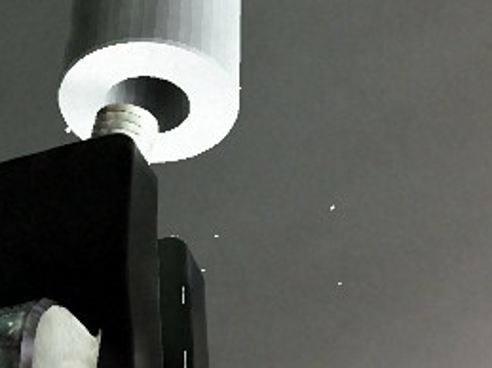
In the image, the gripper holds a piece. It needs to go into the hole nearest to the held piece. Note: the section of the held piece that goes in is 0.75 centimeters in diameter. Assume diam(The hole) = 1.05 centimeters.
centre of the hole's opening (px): (147, 105)
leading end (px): (126, 123)
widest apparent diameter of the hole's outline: 87 px
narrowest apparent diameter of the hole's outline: 58 px
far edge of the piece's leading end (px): (125, 142)
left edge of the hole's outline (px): (103, 101)
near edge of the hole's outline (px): (150, 75)
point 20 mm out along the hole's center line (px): (135, 240)
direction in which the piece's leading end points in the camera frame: [0.23, -0.77, 0.60]
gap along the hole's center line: 5.0 mm
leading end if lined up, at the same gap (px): (144, 136)
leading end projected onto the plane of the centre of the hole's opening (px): (129, 92)

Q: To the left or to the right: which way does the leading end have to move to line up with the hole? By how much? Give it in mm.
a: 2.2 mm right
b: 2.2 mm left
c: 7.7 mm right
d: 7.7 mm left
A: a

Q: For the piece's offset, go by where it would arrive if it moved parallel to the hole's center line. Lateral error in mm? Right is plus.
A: -2.2 mm

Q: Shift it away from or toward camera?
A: Away

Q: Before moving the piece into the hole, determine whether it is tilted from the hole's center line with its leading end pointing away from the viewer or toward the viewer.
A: toward

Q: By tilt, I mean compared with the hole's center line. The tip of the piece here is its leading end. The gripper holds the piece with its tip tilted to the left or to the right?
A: The tip is tilted to the right.

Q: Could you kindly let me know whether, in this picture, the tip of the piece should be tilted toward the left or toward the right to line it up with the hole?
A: The tip should be tilted toward the left.
